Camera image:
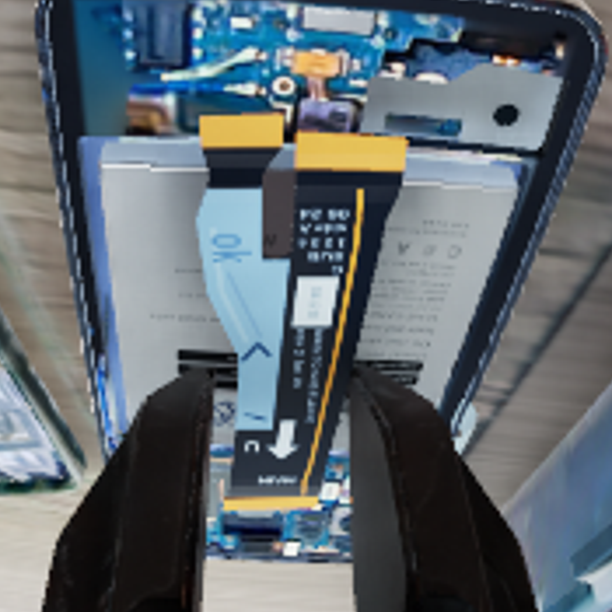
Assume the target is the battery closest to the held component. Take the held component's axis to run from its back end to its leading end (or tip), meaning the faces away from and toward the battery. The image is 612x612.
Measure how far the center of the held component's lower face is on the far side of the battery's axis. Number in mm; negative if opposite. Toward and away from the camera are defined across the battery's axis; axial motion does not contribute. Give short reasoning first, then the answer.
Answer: Leading end at (292, 367), battery at (293, 335)
Gap along the axis ≈ 10.3 mm
Pushed straight on, it lands at (292, 317)
Its miss has a component of 17.5 px closer to the camera
Scale that way ≈ 3.98 px/mm
Offset = 17.5 / 3.98 = 4.4 mm
Answer: -4.4

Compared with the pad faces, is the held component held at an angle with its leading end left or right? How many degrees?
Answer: Unclear from this view: probably between 15 deg left and 40 deg right. A closer look or another angle would help.

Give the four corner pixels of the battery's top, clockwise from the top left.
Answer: (93, 161), (522, 185), (423, 451), (131, 439)

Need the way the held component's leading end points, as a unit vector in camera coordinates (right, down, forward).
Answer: [0.02, -0.76, 0.64]

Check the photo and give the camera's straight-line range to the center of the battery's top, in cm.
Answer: 13.2 cm
